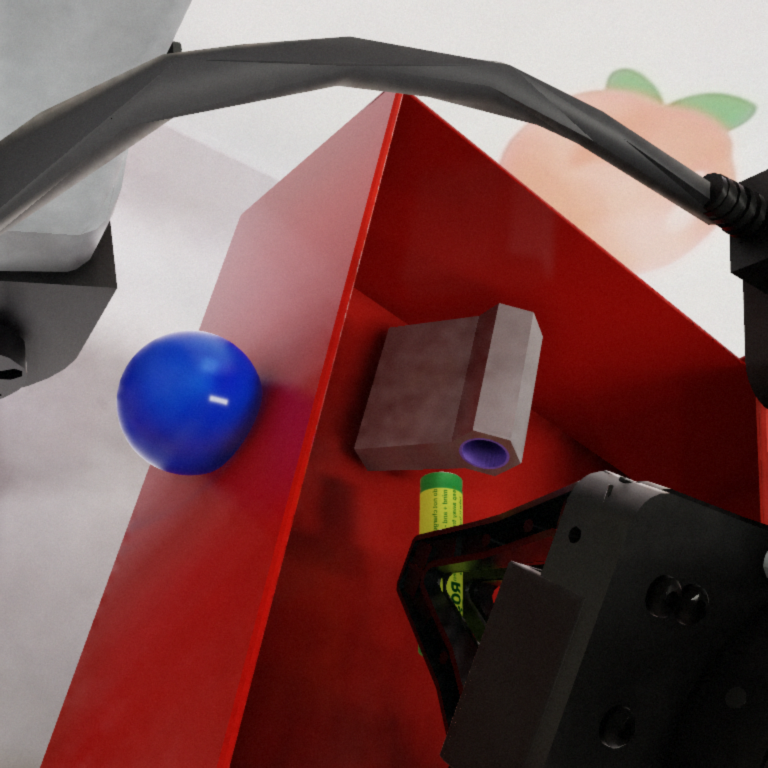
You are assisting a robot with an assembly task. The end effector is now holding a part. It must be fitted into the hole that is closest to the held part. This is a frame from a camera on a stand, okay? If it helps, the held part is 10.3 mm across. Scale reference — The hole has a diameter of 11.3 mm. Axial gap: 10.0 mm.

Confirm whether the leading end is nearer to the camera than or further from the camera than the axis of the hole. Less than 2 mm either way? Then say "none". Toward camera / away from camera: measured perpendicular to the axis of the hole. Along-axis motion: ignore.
none

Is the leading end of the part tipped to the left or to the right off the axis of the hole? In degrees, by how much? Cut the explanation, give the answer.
Left, 11°

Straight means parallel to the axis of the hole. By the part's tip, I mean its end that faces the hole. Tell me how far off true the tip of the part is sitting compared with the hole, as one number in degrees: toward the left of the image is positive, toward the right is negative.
11°

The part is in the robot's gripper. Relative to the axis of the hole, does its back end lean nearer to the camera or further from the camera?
Further

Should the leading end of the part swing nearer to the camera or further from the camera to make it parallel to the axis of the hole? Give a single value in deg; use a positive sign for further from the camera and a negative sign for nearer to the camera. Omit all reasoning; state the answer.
12

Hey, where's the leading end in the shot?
(441, 475)

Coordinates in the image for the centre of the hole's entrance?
(484, 453)

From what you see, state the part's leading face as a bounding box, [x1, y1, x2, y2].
[420, 466, 462, 482]

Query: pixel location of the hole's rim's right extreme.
(506, 458)

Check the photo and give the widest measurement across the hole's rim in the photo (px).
46 px

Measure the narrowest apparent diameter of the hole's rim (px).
27 px

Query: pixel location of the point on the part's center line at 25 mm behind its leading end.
(441, 574)

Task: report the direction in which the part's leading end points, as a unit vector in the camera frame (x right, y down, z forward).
[0.02, -0.89, 0.46]

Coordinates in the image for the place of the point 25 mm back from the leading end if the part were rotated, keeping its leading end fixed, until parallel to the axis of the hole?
(421, 563)

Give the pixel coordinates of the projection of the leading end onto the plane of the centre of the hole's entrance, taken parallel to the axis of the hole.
(448, 442)

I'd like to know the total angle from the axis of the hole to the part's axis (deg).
16°
